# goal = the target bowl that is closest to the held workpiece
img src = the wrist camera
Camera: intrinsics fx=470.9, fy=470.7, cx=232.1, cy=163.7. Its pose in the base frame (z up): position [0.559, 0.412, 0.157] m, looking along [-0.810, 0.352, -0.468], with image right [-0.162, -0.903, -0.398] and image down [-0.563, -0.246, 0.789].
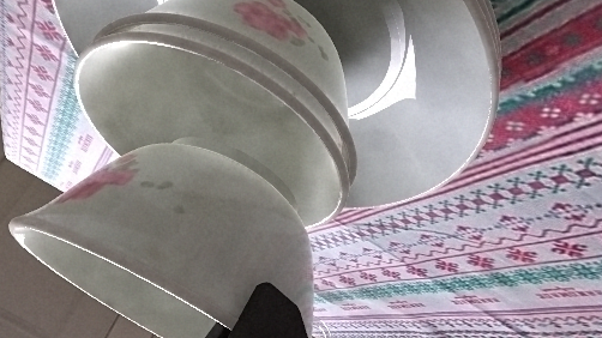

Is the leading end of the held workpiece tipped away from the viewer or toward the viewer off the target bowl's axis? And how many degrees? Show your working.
Leading end at (230, 184)
50 mm back along its center line: (163, 306)
If it were straight, that would be at (169, 308)
The difference has a component of 0.7 px away from the viewer
At about 0.54 px/mm, that's 0.7 / 0.54 = 1.3 mm
Its tail end leans asin(1.3 / 50) = 1° that way, so its leading end points toward the viewer
Final answer: 1 deg toward
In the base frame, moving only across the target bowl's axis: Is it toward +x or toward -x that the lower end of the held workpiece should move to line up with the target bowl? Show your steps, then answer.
Move to the right ≈ -14.7 mm, along [-0.42, -0.91, 0.00]
Move away from the viewer ≈ -4.5 mm, along [-0.91, 0.42, 0.00]
x: -14.7 × -0.42 + -4.5 × -0.91 = 10.3 mm
Final answer: +x
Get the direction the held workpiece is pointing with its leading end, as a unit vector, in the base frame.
[0.01, -0.05, -1.00]
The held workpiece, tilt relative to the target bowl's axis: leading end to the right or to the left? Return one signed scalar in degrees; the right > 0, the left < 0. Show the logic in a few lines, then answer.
Leading end at (230, 184)
50 mm back along its center line: (163, 306)
If it were straight, that would be at (169, 308)
The difference has a component of 6.5 px to the left
At about 3.07 px/mm, that's 6.5 / 3.07 = 2.1 mm
Its tail end leans asin(2.1 / 50) = 2° that way, so its leading end points to the right
Final answer: 2
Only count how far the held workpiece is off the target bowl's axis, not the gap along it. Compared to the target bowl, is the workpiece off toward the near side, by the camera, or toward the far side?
Toward the far side, 4.5 mm.
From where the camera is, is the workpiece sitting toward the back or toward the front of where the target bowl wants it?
back
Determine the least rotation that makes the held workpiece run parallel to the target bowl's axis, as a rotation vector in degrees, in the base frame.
[3, 0, 0]
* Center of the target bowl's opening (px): (202, 152)
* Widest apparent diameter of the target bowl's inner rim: 284 px
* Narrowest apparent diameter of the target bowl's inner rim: 136 px
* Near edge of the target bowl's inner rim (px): (236, 72)
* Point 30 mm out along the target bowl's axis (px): (164, 220)
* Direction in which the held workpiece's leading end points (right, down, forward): [0.44, -0.78, 0.45]
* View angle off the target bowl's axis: 62 deg
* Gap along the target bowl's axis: 4.1 mm
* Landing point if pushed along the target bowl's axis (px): (235, 175)
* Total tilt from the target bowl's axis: 3 deg
